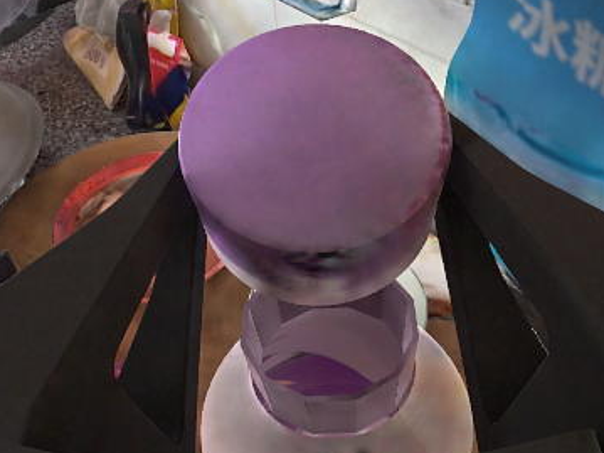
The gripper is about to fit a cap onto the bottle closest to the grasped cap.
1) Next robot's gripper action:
Swing the cap's back end 17.9° to the far side, pivoting on its lower end. Move the cap 12.1 mm to the near side. Then guide it straight on.
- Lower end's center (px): (317, 192)
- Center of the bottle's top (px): (328, 323)
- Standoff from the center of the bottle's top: 34.7 mm
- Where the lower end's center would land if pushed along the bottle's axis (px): (325, 283)
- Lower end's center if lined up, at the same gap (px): (320, 237)
